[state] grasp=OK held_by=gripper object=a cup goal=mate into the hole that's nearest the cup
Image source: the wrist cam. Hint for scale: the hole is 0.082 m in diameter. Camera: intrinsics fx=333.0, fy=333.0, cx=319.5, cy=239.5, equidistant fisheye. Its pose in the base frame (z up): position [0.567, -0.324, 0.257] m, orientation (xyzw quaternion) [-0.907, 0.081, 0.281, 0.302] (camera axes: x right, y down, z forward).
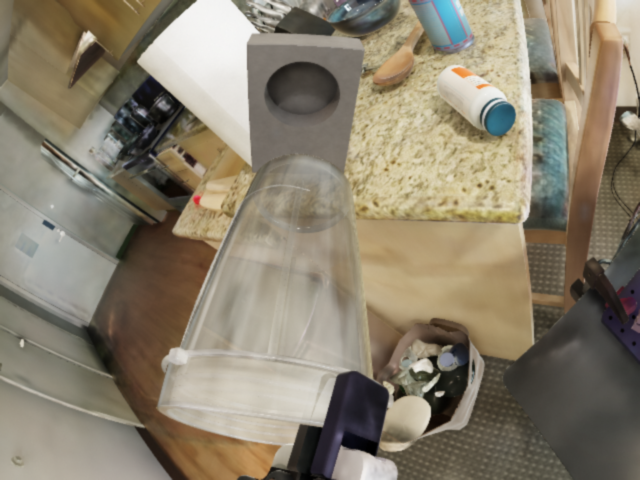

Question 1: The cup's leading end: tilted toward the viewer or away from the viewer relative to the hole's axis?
away

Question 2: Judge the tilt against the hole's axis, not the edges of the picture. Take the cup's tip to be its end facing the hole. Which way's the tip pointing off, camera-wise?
Away from the camera.

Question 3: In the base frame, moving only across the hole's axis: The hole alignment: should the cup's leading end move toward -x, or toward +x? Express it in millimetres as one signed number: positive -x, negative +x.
2.3

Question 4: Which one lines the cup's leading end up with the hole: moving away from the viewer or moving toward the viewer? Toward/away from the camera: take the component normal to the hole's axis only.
away

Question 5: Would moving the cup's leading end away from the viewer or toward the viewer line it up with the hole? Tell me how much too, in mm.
away, 3.8 mm

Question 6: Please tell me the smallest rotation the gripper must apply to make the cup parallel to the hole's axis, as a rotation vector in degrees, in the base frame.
[5, 0, 4]

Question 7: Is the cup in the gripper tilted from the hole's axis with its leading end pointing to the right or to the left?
right

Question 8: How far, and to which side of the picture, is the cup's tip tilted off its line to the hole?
6.1° to the right

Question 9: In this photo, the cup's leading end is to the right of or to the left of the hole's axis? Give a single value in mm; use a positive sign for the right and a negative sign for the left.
0.1

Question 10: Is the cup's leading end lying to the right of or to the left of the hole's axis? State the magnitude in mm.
right, 0.1 mm

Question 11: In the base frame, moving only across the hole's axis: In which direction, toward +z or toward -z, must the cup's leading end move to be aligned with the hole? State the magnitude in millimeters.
-z, 2.9 mm

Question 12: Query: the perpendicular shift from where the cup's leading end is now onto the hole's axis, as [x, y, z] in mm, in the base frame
[-2.3, -0.2, -2.9]

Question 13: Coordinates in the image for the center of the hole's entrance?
(302,96)

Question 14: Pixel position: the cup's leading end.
(301,193)

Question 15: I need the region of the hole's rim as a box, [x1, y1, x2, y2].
[264, 61, 339, 127]

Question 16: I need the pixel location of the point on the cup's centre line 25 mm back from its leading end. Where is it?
(297,218)

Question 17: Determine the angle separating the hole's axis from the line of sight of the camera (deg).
26.4°

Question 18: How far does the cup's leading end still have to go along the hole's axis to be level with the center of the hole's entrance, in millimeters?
Can't tell exactly at this size: about 149 to 187 mm. A closer look would settle it.

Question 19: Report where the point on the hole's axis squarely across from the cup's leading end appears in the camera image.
(301,197)

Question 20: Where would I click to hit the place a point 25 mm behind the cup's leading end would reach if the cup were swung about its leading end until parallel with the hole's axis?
(302,219)
